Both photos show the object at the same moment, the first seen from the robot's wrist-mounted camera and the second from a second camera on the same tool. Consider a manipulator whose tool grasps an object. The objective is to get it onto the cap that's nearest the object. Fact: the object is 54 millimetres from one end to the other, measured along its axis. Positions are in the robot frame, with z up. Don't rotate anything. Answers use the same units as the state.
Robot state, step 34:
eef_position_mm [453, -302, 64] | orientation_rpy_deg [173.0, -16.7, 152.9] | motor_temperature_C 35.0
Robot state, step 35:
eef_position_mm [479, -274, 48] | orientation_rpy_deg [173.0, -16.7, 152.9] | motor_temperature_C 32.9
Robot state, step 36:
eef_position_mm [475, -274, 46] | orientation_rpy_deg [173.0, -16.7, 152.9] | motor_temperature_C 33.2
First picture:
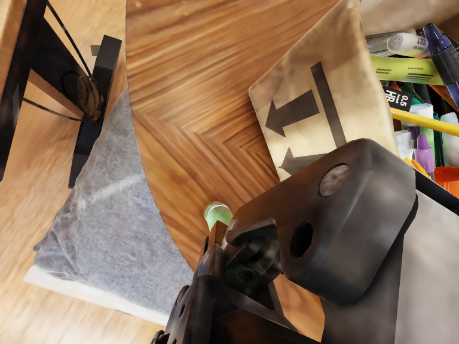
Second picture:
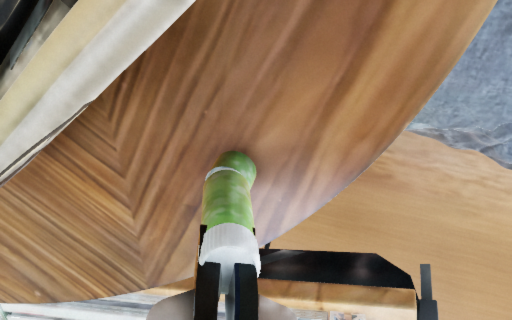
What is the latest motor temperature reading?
33.2 C

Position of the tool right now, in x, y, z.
[475, -274, 46]
